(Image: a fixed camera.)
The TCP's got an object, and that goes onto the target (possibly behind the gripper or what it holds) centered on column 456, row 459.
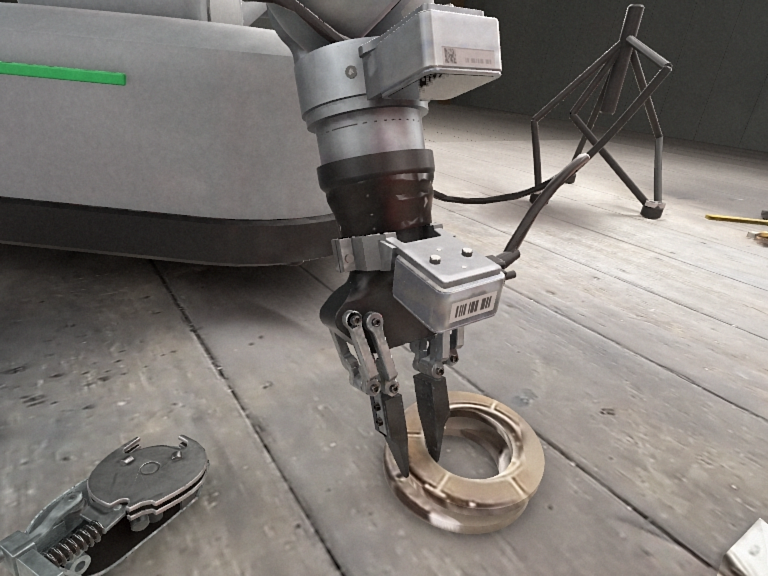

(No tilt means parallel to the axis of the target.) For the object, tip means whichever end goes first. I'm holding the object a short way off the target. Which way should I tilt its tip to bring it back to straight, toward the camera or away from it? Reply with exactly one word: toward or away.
toward
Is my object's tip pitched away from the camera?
Yes.
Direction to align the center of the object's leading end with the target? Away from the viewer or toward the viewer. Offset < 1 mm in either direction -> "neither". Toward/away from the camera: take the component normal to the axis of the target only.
toward
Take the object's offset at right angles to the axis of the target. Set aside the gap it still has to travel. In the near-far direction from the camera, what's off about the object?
It's too far from the camera.
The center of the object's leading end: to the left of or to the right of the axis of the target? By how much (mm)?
5 mm right
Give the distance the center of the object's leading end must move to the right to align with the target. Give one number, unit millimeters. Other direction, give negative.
-5
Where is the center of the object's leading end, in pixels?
(466, 448)
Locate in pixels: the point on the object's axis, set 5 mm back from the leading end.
(467, 443)
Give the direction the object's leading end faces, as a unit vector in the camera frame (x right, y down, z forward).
[-0.05, 0.87, 0.49]
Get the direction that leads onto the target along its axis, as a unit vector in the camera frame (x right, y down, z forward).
[-0.08, 0.90, 0.43]
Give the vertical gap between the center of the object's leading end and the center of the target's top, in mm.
5
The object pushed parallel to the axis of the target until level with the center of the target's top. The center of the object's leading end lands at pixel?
(465, 454)
